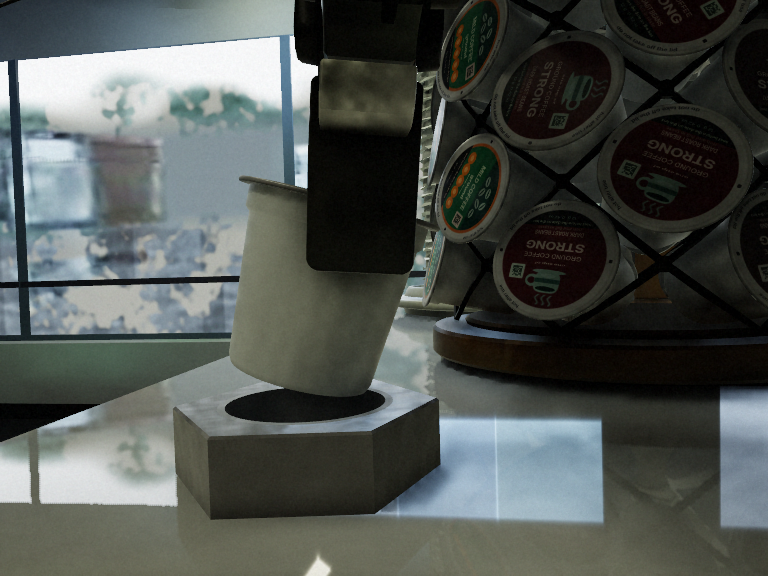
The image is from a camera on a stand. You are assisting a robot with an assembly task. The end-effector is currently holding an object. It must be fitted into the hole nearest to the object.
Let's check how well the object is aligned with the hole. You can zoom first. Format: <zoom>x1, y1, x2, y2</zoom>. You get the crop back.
<zoom>120, 180, 420, 480</zoom>
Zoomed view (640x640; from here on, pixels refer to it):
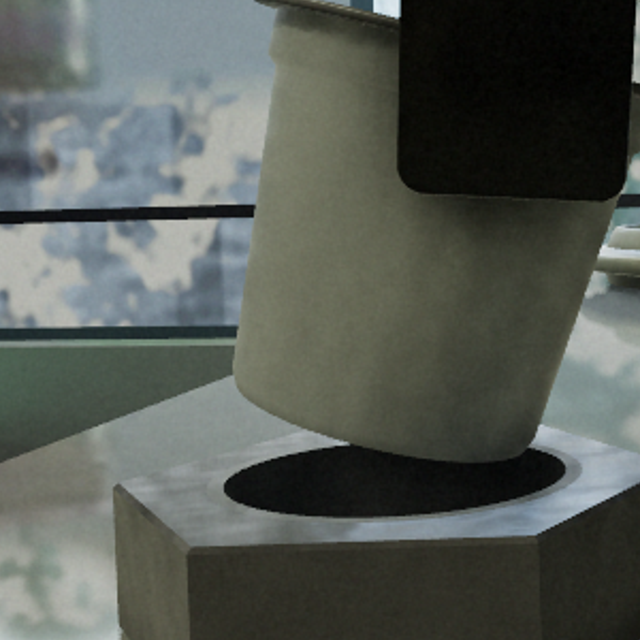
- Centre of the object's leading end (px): (383, 412)
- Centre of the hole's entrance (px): (397, 473)
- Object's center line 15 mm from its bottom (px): (412, 291)
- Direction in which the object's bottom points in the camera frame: [-0.25, 0.97, 0.08]
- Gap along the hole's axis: 0.0066 m
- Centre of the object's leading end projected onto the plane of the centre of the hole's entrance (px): (384, 467)
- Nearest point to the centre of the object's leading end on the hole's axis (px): (395, 417)

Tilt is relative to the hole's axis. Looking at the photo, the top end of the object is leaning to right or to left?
right

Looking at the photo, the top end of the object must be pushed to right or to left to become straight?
left

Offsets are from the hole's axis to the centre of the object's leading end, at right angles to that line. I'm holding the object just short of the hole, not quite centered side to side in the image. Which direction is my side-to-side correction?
Rightward.

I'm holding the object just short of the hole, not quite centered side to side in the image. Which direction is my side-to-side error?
Leftward.

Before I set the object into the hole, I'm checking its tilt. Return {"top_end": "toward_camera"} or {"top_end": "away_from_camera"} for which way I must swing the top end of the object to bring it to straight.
{"top_end": "away_from_camera"}

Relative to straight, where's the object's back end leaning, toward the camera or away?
It's leaning toward the camera.
